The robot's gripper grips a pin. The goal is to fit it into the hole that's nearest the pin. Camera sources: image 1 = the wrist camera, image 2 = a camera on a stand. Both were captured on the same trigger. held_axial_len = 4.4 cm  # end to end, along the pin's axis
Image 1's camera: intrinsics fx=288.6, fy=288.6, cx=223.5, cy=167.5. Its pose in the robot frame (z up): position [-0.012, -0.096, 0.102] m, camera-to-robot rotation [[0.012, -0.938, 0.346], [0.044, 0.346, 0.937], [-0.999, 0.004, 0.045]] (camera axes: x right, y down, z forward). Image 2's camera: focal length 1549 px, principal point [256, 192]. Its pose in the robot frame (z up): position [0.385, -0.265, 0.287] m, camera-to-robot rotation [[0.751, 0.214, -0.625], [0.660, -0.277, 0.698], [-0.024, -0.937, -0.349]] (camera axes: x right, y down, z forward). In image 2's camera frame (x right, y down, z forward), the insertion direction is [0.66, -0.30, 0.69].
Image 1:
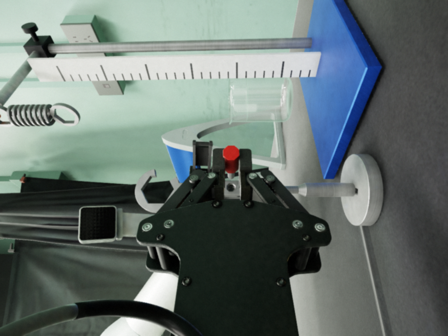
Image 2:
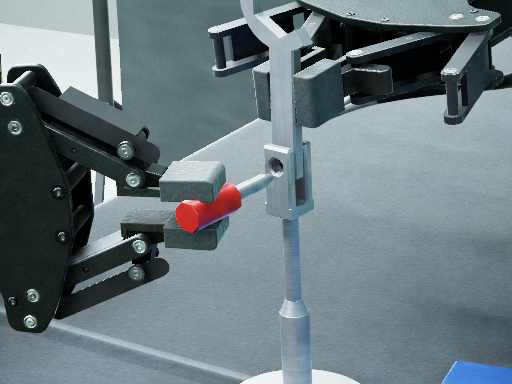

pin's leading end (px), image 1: [231, 177]
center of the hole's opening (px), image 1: [231, 187]
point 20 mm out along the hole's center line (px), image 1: [231, 179]
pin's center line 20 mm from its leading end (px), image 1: [231, 167]
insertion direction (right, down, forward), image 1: [0.01, 0.35, 0.94]
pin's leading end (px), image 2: [270, 177]
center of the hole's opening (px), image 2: [276, 167]
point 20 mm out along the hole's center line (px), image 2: [237, 184]
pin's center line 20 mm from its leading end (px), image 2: [233, 195]
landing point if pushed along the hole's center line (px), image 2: [286, 169]
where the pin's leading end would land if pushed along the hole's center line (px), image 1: [231, 181]
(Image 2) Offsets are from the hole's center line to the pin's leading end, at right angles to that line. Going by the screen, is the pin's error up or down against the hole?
The error is down on the screen.
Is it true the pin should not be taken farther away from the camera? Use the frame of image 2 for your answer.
No
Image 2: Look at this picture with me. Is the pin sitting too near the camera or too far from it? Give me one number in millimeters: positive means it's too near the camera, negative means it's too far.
+4 mm
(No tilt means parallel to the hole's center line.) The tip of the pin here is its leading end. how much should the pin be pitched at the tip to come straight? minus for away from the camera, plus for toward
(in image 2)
+2.4°
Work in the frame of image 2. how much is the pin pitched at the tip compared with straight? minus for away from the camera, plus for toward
-2.4°
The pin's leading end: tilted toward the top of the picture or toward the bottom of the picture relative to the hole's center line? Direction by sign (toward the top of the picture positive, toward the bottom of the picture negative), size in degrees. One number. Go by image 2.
0.9
